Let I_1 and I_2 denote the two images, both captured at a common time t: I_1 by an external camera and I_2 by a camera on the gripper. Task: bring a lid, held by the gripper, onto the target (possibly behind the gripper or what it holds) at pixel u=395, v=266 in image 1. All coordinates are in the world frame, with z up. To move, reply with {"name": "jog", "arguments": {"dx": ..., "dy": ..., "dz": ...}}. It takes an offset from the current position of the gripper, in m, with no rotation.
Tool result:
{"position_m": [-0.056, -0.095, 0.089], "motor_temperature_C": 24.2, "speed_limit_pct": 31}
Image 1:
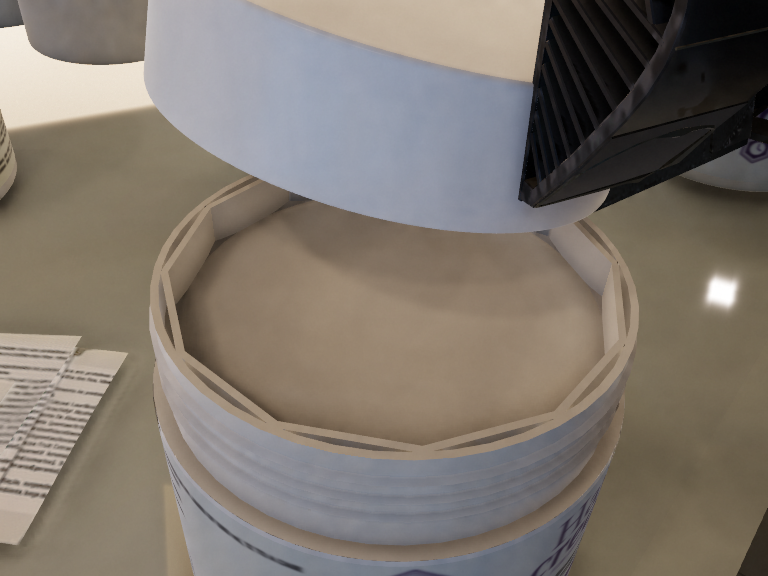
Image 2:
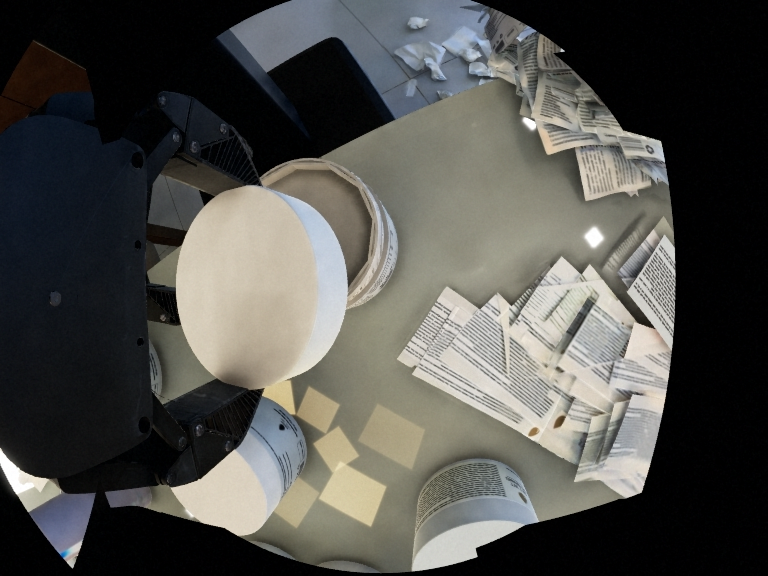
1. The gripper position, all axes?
[-0.056, -0.095, 0.089]
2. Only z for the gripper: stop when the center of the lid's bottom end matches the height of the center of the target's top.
{"name": "jog", "arguments": {"dx": 0.000, "dy": 0.000, "dz": -0.018}}
